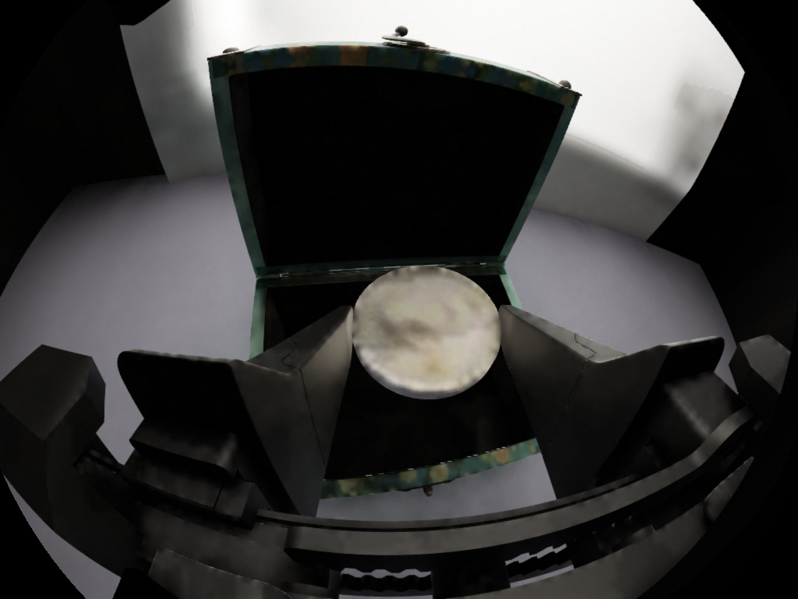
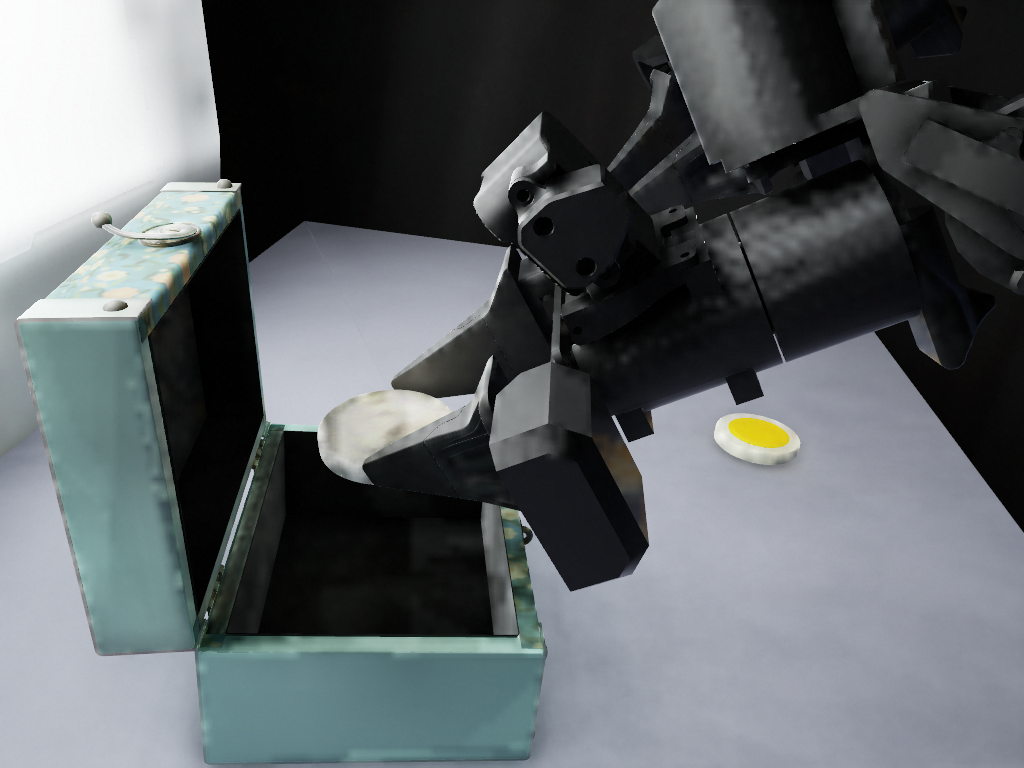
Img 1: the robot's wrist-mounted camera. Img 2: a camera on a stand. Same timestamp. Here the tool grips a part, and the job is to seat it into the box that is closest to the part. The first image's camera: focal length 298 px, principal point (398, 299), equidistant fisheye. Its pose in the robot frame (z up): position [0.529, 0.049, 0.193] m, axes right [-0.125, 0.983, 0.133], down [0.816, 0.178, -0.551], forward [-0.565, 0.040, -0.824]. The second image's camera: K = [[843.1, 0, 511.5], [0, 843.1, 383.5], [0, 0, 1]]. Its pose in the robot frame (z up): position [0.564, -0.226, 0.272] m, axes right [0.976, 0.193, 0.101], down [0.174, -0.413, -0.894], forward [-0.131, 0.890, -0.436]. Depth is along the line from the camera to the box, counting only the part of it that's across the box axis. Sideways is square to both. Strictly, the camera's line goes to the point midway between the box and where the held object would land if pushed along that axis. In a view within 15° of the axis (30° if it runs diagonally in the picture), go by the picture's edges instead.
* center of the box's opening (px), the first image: (407, 363)
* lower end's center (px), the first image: (425, 331)
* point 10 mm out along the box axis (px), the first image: (410, 355)
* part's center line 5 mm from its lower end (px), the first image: (427, 324)
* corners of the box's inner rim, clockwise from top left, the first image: (267, 287), (498, 274), (554, 431), (267, 482)
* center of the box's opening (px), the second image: (383, 517)
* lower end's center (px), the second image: (389, 443)
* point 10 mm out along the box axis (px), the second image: (383, 497)
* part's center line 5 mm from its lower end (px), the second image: (388, 433)
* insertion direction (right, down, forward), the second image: [-0.10, 0.89, 0.44]
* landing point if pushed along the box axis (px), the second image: (386, 515)
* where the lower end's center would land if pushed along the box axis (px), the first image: (410, 365)
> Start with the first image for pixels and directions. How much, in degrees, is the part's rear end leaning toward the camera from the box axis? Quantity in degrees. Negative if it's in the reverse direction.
-2
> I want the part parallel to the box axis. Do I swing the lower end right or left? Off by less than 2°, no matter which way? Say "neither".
left
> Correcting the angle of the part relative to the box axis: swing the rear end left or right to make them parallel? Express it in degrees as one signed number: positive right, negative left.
8
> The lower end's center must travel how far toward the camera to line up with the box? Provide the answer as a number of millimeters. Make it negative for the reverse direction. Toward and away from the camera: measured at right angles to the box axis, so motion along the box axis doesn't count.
-0.2
